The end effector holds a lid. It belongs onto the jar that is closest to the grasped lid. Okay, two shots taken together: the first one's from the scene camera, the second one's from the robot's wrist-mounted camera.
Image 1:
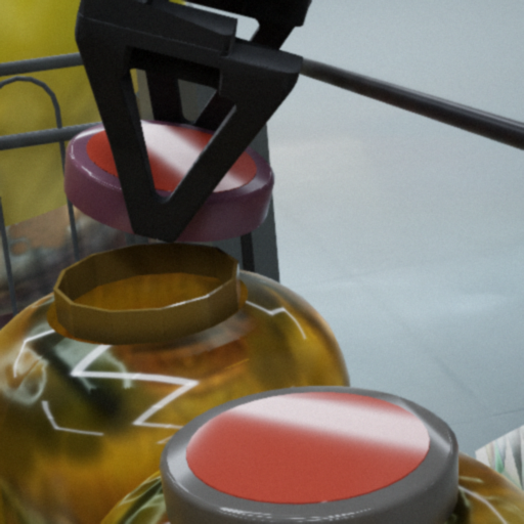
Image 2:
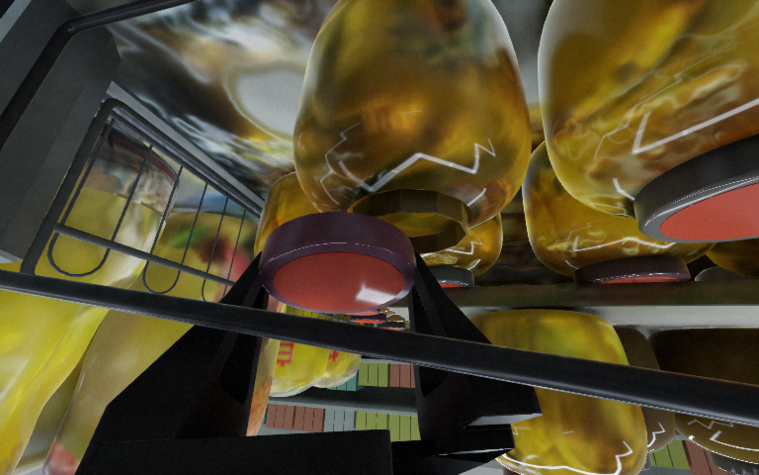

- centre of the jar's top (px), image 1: (146, 274)
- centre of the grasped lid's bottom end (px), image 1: (166, 196)
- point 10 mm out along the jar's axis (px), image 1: (143, 247)
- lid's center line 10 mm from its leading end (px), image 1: (170, 170)
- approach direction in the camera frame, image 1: [0.07, 0.93, 0.36]
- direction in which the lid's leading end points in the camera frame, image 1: [-0.16, 0.89, 0.43]
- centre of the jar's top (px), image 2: (408, 237)
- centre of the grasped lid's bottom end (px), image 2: (341, 259)
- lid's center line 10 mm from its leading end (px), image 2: (340, 277)
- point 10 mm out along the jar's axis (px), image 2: (408, 254)
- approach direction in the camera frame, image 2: [0.03, -0.93, 0.37]
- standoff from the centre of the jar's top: 15.7 mm
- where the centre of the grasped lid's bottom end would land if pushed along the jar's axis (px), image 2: (343, 229)
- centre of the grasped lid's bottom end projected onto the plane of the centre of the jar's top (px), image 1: (170, 237)
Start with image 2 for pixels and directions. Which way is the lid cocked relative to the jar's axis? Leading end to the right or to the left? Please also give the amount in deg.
left, 5°
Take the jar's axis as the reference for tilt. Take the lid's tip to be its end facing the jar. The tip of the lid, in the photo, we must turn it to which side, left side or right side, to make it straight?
right
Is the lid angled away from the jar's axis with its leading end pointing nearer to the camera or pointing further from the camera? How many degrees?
further, 14°
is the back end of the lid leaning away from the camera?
no
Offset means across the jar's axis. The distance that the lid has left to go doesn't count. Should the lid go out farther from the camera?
Yes
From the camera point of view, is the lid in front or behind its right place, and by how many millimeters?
In front, 6.0 mm
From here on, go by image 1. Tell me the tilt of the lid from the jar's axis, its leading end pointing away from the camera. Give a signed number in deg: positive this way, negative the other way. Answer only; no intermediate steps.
6
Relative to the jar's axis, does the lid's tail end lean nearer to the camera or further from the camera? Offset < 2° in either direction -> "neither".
nearer
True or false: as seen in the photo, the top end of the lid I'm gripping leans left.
False
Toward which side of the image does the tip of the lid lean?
Left
